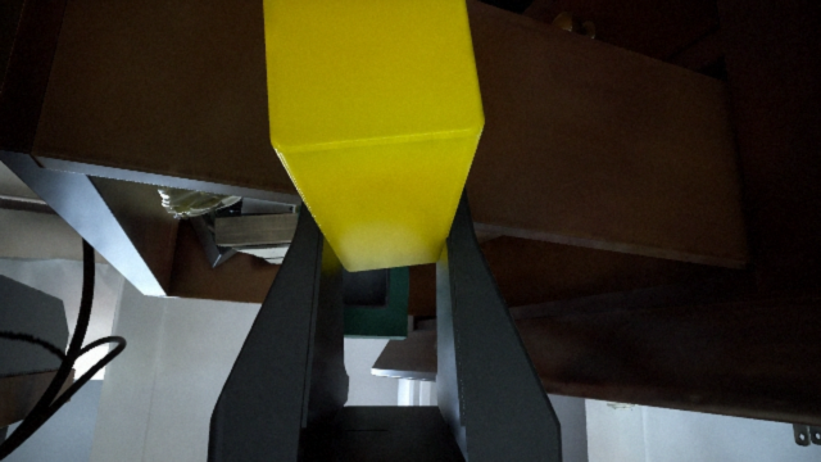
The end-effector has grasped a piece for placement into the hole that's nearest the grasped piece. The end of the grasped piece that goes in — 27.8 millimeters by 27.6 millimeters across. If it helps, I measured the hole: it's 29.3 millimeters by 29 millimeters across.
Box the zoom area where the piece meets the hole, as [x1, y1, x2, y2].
[240, 10, 590, 360]
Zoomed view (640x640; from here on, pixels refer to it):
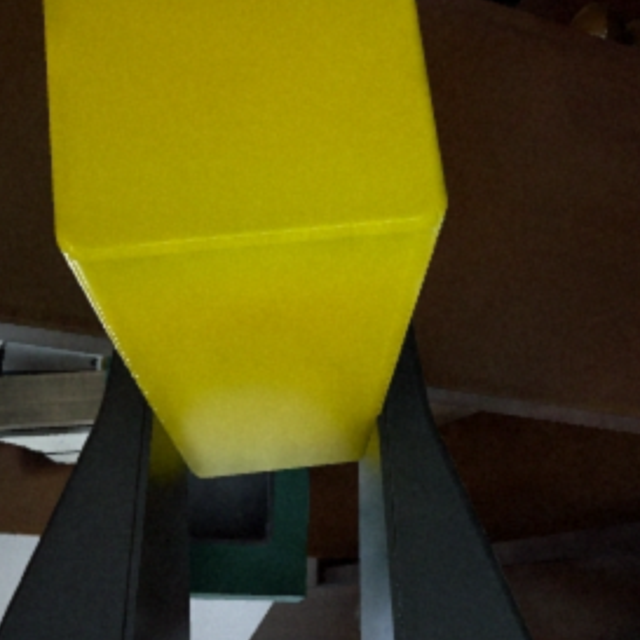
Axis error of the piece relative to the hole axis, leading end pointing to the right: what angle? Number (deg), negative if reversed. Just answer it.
3
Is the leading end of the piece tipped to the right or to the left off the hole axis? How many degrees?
Right, 3 degrees
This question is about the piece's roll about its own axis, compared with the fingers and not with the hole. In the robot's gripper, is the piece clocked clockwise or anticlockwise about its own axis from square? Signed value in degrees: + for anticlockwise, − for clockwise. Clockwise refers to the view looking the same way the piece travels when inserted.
7
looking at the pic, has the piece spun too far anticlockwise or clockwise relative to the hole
anticlockwise
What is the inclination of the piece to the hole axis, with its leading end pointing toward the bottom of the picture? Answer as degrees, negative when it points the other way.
0
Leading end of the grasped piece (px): (270, 384)
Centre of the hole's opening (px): (210, 478)
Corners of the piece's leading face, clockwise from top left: (175, 311), (346, 293), (369, 460), (190, 481)
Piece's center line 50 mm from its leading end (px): (259, 255)
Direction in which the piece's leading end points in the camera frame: [-0.02, 0.25, 0.97]
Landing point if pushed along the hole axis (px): (259, 477)
